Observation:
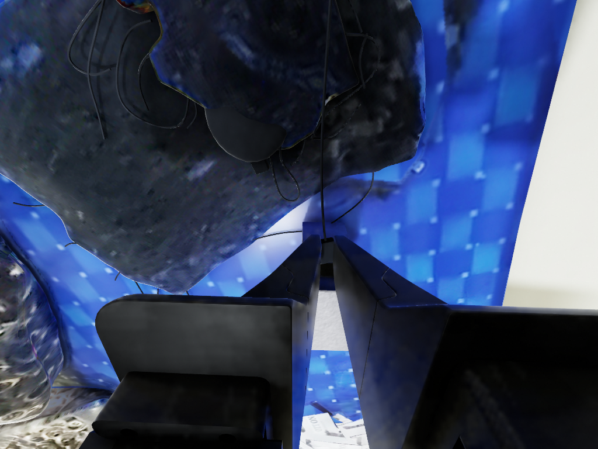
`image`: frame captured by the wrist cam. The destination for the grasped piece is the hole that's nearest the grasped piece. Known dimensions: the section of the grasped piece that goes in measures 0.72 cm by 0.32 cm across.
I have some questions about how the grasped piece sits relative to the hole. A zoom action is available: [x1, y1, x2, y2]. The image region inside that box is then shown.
[260, 200, 360, 300]
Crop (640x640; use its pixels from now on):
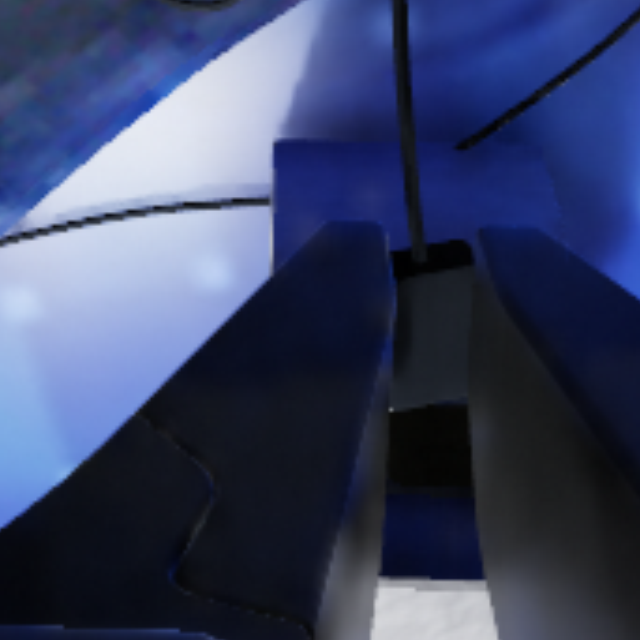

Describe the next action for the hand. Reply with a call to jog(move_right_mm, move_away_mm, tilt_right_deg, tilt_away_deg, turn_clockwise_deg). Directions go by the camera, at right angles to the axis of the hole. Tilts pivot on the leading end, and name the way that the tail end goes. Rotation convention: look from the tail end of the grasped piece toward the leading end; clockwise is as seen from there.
jog(3.5, 1.7, 0, -1, 21)

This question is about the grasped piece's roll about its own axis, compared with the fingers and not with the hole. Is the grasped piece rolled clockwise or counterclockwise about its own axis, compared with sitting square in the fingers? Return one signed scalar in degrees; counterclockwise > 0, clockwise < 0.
22

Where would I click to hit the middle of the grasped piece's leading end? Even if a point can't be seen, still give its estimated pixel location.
(423, 393)

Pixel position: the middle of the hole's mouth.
(470, 444)

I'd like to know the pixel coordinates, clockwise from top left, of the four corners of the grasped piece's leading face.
(367, 390), (459, 370), (480, 396), (386, 417)

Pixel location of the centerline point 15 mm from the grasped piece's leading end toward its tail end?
(437, 204)

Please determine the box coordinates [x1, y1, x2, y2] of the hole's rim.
[378, 403, 568, 488]

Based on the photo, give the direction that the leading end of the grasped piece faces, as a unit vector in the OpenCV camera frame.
[-0.01, 0.88, 0.47]

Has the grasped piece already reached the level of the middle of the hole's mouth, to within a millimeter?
No

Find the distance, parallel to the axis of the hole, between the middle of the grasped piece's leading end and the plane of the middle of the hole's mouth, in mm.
5.3 mm

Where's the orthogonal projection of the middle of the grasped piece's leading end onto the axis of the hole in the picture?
(476, 384)

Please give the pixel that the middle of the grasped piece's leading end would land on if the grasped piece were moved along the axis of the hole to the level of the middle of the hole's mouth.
(418, 454)

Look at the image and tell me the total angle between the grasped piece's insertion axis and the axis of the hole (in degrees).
1
